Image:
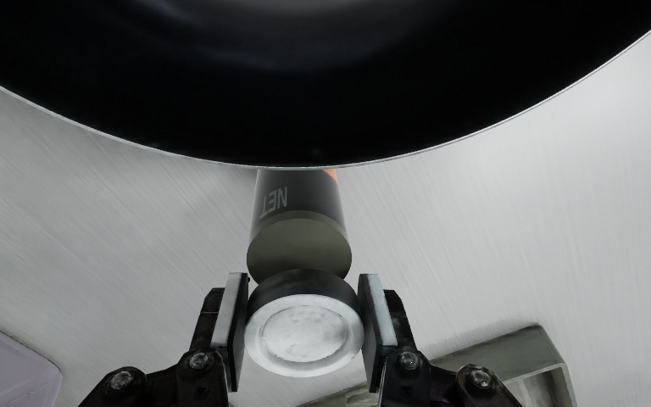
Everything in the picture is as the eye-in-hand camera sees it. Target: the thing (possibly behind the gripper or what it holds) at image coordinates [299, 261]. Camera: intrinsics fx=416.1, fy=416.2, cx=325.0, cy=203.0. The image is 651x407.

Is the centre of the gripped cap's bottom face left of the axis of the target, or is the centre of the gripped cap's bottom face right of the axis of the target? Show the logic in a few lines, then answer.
Leading end at (303, 311), target at (299, 261)
Gap along the axis ≈ 17.4 mm
Pushed straight on, it lands at (302, 277)
Its miss has a component of 2.9 px right
Scale that way ≈ 2.57 px/mm
Offset = 2.9 / 2.57 = 1.1 mm
Answer: right

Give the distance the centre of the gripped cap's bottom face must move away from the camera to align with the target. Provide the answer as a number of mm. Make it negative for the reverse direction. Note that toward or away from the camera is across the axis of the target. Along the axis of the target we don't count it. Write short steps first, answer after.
Leading end at (303, 311), target at (299, 261)
Gap along the axis ≈ 17.4 mm
Pushed straight on, it lands at (302, 277)
Its miss has a component of 16.3 px away from the camera
Scale that way ≈ 1.92 px/mm
Offset = 16.3 / 1.92 = 8.5 mm
Answer: -8.5

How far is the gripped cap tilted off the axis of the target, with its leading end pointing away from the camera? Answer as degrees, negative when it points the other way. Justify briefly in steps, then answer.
Leading end at (303, 311)
10 mm back along its center line: (304, 333)
If it were straight, that would be at (304, 333)
The difference has a component of 0.3 px towards the camera
At about 1.96 px/mm, that's 0.3 / 1.96 = 0.2 mm
Its rear end leans asin(0.2 / 10) = 1° that way, so its leading end points away from the camera
Answer: 1
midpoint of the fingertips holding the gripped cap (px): (303, 287)
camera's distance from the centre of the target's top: 16.2 cm
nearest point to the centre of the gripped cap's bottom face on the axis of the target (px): (300, 294)
